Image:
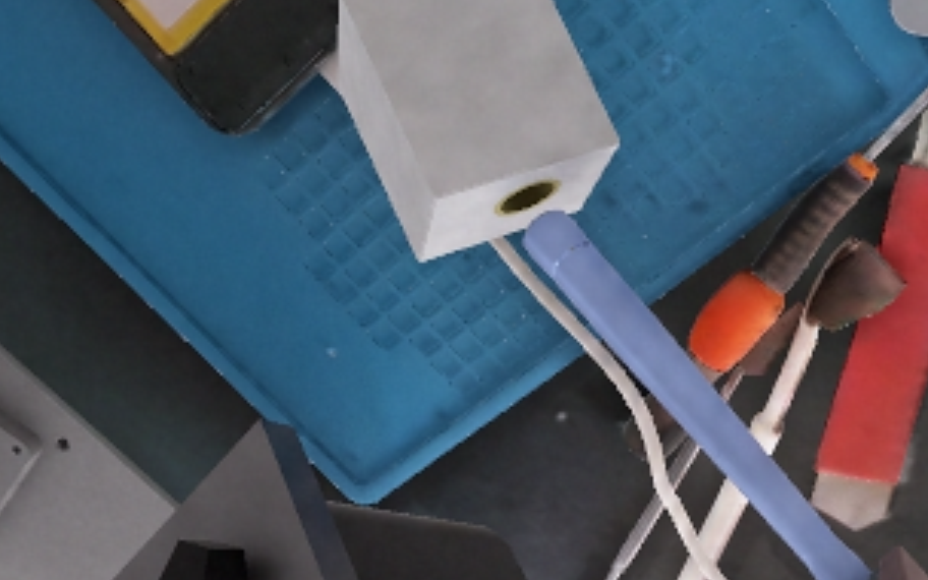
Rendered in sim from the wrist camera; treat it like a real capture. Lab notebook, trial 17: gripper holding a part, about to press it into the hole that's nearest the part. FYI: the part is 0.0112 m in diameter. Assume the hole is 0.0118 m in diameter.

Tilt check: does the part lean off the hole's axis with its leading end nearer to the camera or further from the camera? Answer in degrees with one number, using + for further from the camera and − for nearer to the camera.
14
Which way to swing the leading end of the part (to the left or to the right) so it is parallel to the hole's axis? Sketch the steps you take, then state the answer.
Leading end at [542, 226]
50 mm back along its center line: [698, 408]
If it were straight, that would be at [647, 451]
The difference has a component of 62.6 px to the right
At about 5.23 px/mm, that's 62.6 / 5.23 = 12.0 mm
Its back end leans asin(12.0 / 50) = 14° that way, so its leading end points to the left
=> Right
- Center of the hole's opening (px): [527, 197]
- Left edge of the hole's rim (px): [500, 210]
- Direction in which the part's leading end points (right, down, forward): [-0.62, -0.73, 0.30]
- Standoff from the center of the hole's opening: 6.5 mm
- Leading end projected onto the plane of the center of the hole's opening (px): [528, 197]
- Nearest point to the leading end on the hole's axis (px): [541, 226]
